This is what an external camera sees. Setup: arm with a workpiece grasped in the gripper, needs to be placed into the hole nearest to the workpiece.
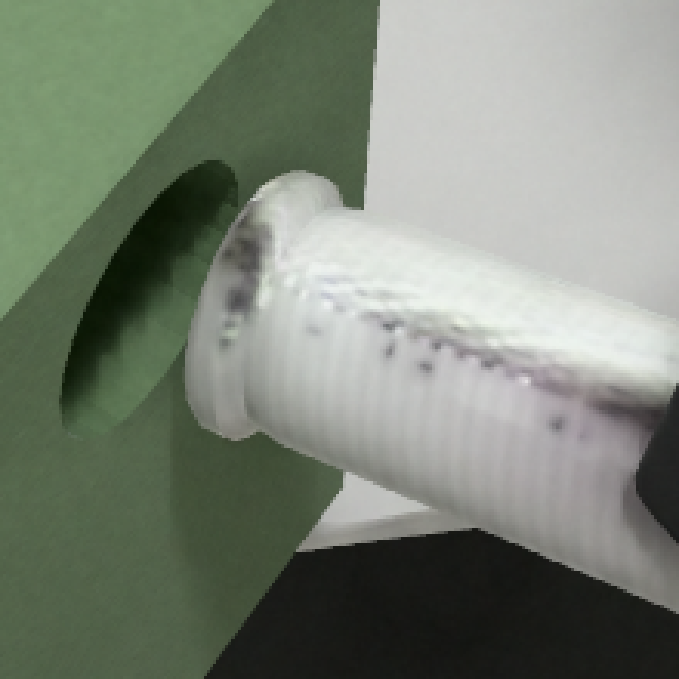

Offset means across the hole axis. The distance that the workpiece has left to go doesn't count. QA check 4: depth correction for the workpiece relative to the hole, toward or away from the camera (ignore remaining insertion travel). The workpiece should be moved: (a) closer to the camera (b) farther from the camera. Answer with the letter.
a
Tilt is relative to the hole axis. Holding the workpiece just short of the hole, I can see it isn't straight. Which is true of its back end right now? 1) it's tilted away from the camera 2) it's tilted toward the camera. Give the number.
2
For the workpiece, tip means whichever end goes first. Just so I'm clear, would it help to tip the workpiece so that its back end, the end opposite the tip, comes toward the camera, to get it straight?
No
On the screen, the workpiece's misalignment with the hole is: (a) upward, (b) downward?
(a) upward
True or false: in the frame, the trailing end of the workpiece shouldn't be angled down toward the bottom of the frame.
False
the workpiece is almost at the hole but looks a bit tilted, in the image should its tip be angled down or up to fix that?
its tip should be angled up.
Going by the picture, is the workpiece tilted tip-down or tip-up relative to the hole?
tip-down
